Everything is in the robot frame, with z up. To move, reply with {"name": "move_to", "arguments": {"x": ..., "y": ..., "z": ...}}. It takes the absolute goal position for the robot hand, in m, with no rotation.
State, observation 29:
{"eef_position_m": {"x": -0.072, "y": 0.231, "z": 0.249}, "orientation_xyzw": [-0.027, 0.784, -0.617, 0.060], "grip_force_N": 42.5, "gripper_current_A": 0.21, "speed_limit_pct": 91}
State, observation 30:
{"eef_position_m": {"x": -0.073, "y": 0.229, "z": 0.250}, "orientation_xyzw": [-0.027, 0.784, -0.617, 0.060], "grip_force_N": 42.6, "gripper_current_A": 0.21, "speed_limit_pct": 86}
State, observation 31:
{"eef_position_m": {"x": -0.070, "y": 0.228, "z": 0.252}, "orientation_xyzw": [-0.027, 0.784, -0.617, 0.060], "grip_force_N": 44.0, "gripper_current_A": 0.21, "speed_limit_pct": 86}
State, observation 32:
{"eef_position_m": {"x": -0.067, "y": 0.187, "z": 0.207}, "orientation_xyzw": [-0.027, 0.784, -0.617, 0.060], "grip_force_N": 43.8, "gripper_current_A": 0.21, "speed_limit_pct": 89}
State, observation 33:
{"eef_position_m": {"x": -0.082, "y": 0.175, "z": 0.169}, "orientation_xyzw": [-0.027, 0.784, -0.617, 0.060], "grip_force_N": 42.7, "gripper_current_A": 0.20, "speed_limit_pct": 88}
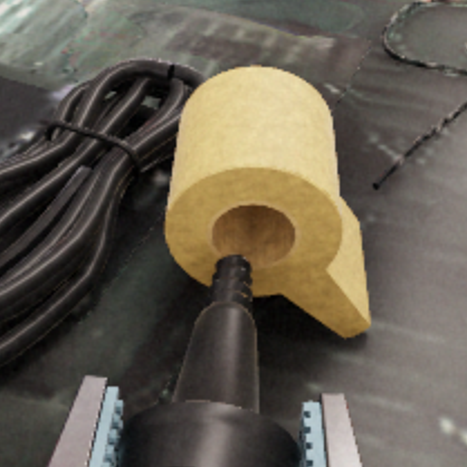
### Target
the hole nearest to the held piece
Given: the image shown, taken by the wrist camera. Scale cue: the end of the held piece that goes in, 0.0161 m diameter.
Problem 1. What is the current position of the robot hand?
{"x": -0.082, "y": 0.175, "z": 0.169}
